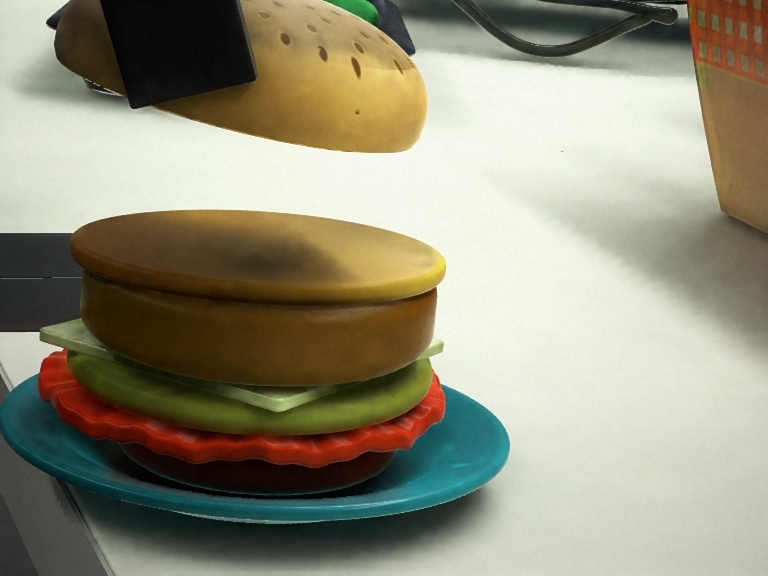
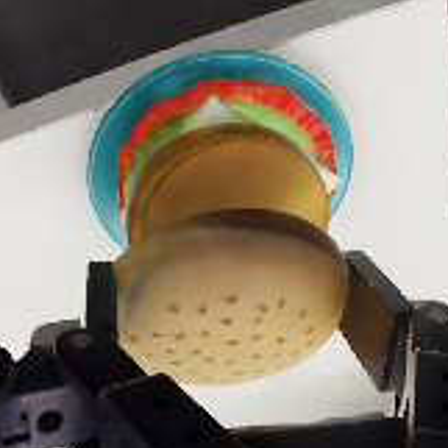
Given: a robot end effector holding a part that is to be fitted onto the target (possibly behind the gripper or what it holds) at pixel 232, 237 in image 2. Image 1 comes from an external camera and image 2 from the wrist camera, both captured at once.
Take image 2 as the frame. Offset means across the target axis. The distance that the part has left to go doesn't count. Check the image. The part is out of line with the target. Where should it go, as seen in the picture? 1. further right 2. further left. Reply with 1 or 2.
1
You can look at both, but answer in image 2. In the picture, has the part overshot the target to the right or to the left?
It has overshot to the left.
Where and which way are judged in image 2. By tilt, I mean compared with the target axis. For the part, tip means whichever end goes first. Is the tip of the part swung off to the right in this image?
Yes.
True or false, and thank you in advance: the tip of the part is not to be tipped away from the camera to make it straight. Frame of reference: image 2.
False
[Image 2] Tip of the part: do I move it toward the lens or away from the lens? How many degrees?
Away from the lens, 10°
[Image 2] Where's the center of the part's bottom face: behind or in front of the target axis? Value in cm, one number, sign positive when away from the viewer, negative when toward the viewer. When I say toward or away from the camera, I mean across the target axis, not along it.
-0.71
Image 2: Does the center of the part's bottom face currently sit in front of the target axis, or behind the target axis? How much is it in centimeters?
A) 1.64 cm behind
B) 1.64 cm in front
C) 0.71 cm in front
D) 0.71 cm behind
C
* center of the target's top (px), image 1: (260, 243)
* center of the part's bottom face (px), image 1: (236, 101)
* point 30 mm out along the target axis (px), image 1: (270, 86)
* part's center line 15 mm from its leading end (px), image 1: (256, 21)
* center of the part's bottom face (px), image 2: (223, 288)
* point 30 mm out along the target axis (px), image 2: (248, 306)
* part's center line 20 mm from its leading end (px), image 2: (233, 351)
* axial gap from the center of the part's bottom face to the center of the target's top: 2.79 cm
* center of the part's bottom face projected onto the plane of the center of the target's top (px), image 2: (211, 224)
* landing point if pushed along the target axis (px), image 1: (227, 249)
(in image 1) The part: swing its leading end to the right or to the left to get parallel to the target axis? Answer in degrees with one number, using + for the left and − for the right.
-10
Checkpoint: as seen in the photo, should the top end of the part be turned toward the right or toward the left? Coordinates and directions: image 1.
left
